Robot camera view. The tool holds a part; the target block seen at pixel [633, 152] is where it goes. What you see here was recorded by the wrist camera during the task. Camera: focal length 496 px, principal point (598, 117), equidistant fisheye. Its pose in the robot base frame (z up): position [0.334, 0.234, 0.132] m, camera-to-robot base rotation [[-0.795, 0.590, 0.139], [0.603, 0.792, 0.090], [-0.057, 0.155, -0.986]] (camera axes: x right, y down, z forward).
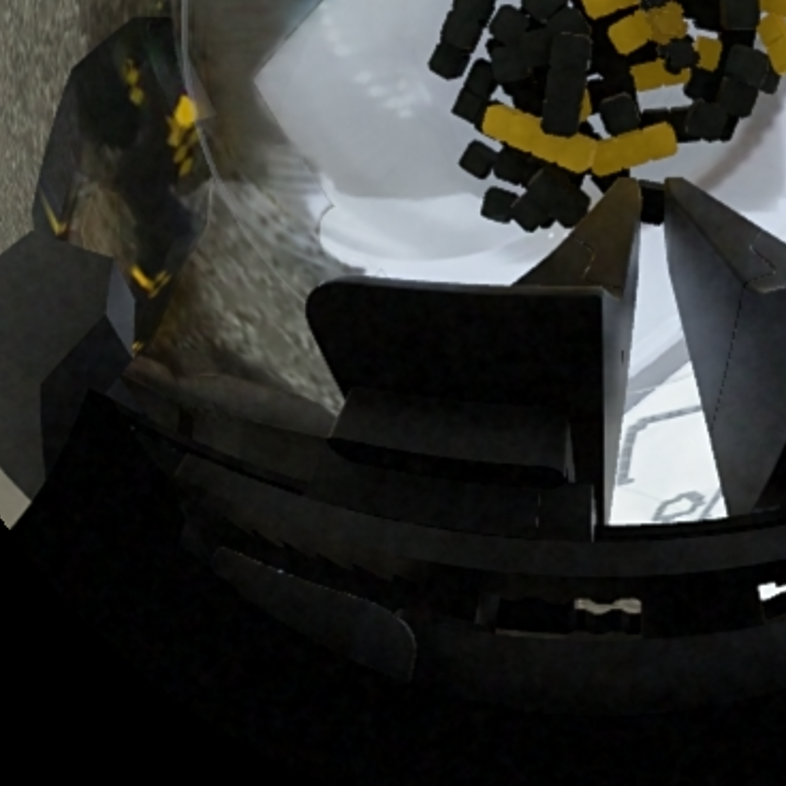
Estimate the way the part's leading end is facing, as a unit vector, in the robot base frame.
[0.05, -0.02, -1.00]

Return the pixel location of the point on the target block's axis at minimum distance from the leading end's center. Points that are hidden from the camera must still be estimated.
(633, 155)

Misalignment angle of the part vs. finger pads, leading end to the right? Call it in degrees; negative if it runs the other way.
0

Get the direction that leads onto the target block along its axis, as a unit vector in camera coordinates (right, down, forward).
[0.06, -0.16, 0.99]

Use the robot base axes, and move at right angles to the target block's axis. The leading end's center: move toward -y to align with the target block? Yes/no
Yes

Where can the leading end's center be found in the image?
(648, 197)

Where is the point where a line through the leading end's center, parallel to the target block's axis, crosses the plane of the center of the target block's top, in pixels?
(647, 193)

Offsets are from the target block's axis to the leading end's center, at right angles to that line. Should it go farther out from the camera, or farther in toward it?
Farther in toward the camera, 11 mm.

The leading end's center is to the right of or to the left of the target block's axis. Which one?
Right

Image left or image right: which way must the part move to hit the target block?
Image left

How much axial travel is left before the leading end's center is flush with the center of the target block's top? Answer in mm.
Can't tell exactly when looking along the axis: roughly 1 to 14 mm. A look from the side would help.

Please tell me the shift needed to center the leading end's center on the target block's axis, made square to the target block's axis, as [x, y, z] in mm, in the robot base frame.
[-3.3, -10.3, 0.0]

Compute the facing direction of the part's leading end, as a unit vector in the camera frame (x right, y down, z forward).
[0.01, -0.14, 0.99]
